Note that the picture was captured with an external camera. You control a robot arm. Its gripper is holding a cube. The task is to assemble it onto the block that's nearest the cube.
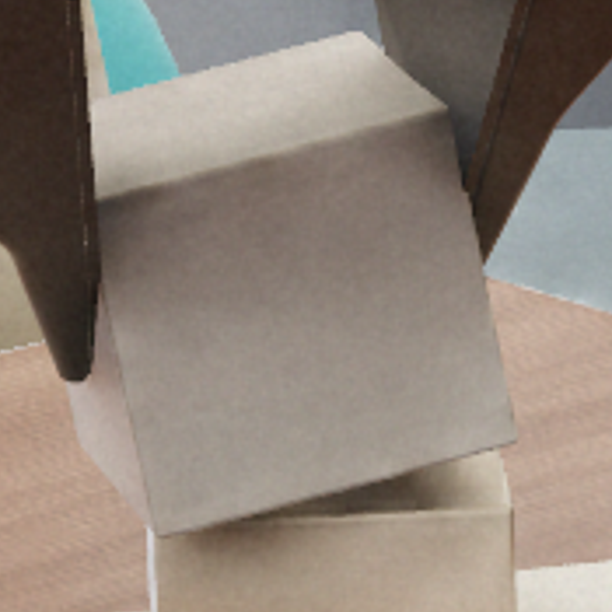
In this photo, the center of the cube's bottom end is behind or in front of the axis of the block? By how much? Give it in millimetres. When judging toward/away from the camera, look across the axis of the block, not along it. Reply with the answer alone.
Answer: 4.4 mm in front
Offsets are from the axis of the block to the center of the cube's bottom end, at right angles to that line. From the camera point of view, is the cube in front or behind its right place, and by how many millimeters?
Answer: In front, 4.4 mm
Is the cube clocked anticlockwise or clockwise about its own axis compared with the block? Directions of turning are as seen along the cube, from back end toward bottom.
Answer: Anticlockwise
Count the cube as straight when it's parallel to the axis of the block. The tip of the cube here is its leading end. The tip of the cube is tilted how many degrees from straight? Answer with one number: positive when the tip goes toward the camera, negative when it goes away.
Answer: -2°
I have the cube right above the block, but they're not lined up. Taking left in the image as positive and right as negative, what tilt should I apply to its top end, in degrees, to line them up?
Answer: -9°
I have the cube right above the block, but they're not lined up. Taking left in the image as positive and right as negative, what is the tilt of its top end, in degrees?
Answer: 9°
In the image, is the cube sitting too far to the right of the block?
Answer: No
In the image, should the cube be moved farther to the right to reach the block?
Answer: Yes
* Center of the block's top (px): (324, 462)
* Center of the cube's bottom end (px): (296, 446)
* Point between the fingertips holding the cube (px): (237, 269)
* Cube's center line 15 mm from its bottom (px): (260, 270)
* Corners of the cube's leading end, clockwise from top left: (77, 448), (429, 354), (523, 444), (157, 543)
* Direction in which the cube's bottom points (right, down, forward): [0.20, 0.93, 0.30]
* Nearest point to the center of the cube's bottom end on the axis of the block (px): (323, 430)
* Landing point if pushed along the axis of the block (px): (297, 478)
